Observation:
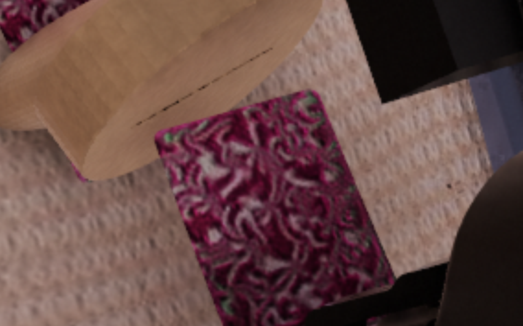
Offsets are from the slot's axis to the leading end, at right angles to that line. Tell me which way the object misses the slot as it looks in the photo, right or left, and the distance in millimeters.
Right, 3 millimeters
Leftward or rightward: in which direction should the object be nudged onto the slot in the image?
Leftward
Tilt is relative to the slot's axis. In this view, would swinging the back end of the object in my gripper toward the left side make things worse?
Yes
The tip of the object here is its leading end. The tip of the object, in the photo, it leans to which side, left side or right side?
right
